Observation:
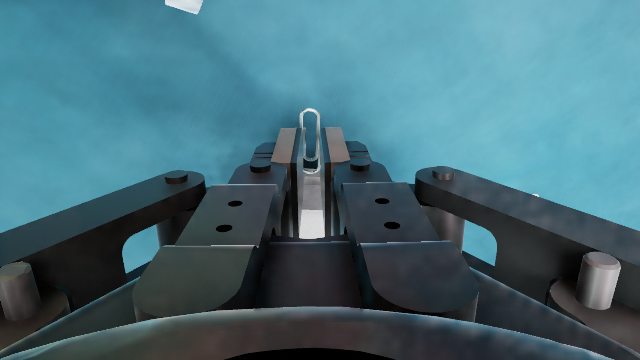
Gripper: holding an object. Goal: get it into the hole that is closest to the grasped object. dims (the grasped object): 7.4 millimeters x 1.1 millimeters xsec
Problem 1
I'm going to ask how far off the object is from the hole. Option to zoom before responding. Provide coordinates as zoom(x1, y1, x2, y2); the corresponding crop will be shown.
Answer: zoom(250, 100, 350, 200)
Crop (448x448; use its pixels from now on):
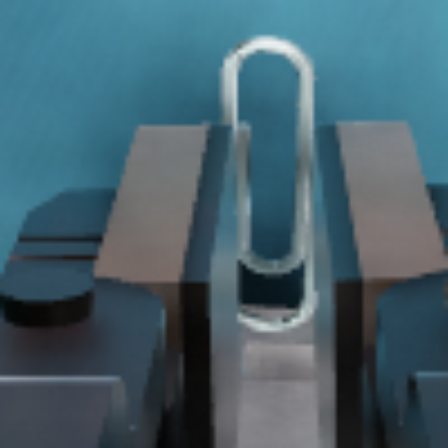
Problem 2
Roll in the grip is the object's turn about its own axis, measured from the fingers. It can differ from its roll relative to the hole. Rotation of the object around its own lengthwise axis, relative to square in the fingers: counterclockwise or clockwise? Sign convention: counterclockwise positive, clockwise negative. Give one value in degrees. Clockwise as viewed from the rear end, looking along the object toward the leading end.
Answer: -6
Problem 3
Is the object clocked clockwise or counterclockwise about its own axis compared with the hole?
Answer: clockwise
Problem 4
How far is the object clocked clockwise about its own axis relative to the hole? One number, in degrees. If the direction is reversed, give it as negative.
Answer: 14
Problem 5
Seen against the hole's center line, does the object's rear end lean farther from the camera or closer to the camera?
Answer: farther
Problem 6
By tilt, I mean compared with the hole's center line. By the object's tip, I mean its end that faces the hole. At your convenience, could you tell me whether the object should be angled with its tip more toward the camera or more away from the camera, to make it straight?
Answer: Away
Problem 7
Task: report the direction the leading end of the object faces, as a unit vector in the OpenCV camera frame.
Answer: [-0.04, 0.71, 0.71]
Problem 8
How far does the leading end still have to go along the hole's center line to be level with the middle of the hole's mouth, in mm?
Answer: 3 mm
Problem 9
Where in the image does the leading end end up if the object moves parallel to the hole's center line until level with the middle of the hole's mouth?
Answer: (258, 351)
